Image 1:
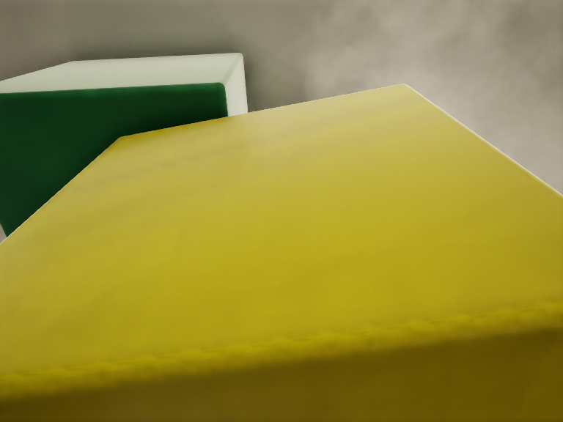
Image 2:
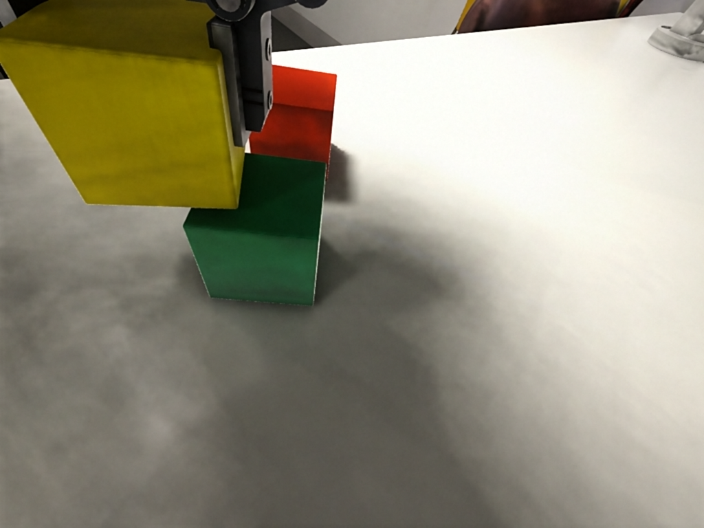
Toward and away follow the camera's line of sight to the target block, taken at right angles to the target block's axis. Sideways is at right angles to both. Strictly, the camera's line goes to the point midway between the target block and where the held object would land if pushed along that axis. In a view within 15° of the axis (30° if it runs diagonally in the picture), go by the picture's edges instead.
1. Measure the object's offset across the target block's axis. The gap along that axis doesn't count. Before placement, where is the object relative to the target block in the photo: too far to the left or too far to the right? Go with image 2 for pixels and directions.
It's too far to the left.
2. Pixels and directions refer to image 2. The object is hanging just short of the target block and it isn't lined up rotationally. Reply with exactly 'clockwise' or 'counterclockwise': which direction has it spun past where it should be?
counterclockwise
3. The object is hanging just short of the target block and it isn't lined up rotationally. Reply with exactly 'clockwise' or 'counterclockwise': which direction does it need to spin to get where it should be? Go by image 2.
clockwise
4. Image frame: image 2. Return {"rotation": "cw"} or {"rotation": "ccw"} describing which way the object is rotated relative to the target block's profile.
{"rotation": "ccw"}
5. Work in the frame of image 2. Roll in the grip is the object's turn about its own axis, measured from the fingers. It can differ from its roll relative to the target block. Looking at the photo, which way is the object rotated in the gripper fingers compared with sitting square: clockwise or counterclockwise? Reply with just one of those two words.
counterclockwise
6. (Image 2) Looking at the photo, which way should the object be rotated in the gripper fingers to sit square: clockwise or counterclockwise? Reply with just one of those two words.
clockwise
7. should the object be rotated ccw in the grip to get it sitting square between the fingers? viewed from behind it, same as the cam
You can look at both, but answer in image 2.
no
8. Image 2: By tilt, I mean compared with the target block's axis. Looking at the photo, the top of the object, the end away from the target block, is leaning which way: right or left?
right
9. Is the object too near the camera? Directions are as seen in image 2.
No
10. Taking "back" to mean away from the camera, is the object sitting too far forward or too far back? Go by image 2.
too far back
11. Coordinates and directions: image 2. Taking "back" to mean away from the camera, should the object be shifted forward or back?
forward
